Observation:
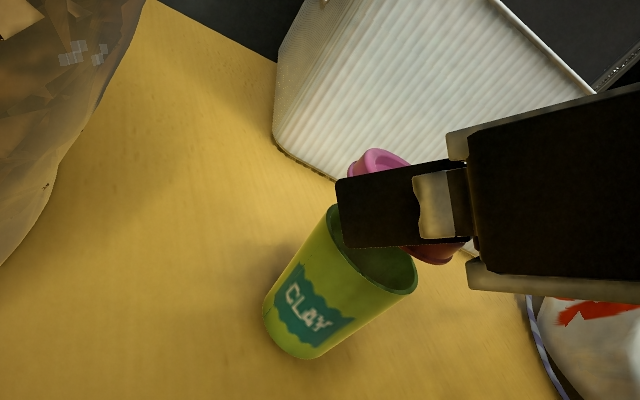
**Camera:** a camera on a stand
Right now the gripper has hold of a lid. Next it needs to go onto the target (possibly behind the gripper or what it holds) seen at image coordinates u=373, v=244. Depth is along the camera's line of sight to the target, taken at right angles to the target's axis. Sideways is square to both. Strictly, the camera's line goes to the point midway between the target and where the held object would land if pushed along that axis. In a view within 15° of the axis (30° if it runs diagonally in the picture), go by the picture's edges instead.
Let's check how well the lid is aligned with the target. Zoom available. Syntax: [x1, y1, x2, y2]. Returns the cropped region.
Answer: [240, 120, 460, 340]
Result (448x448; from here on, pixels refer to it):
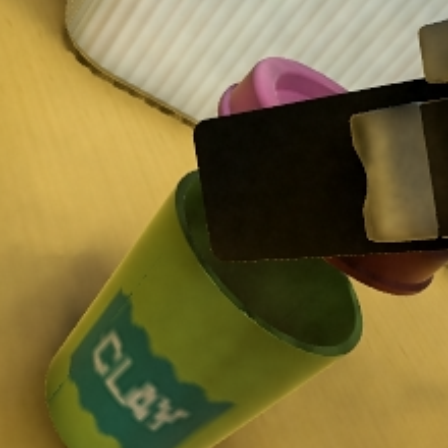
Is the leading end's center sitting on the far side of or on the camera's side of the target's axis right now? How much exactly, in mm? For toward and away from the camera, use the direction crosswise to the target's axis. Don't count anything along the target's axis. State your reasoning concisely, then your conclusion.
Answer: Leading end at (325, 183), target at (272, 254)
Gap along the axis ≈ 17.5 mm
Pushed straight on, it lands at (264, 245)
Its miss has a component of 0.3 px away from the camera
Scale that way ≈ 2.39 px/mm
Offset = 0.3 / 2.39 = 0.1 mm
Final answer: Far side, 0.1 mm
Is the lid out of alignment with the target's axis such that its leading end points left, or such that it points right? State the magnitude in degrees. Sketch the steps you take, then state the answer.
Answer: Leading end at (325, 183)
10 mm back along its center line: (364, 145)
If it were straight, that would be at (363, 145)
The difference has a component of 1.1 px right
At about 5.86 px/mm, that's 1.1 / 5.86 = 0.2 mm
Its top leans asin(0.2 / 10) = 1° that way, so its leading end points left
Final answer: Left, 1°
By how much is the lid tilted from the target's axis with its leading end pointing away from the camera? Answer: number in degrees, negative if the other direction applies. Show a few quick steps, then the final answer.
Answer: Leading end at (325, 183)
10 mm back along its center line: (364, 145)
If it were straight, that would be at (363, 145)
The difference has a component of 0.2 px towards the camera
At about 1.69 px/mm, that's 0.2 / 1.69 = 0.1 mm
Its top leans asin(0.1 / 10) = 1° that way, so its leading end points away from the camera
Final answer: 1
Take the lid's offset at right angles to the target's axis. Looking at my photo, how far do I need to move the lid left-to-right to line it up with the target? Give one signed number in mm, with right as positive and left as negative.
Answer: +2.2 mm
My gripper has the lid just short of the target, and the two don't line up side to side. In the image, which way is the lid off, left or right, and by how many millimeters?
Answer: Left, 2.2 mm
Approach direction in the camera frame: [-0.57, 0.68, 0.46]
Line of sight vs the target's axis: 63°
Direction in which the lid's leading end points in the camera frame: [-0.57, 0.67, 0.47]
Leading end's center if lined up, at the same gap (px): (334, 192)
